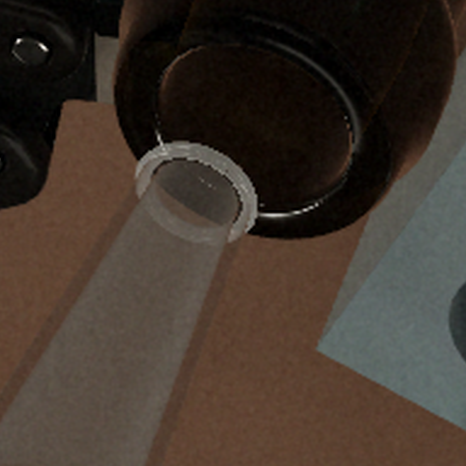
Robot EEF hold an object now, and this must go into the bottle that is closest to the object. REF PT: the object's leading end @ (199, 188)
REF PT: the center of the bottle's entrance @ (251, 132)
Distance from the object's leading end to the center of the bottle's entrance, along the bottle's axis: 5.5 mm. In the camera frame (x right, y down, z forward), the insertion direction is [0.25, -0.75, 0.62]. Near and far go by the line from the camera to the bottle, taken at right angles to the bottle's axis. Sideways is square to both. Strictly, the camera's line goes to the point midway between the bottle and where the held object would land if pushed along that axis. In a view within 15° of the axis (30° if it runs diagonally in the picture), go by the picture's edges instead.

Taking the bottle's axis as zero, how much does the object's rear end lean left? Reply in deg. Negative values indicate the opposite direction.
1
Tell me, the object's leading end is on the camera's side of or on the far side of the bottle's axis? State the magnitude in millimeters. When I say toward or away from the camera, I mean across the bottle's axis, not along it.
Far side, 4.4 mm
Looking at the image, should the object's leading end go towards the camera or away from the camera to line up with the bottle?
Towards
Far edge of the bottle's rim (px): (219, 197)
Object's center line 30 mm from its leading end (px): (88, 410)
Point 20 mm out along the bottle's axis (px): (184, 274)
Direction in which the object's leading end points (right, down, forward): [0.26, -0.74, 0.62]
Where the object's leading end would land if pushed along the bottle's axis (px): (217, 151)
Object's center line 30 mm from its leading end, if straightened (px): (91, 413)
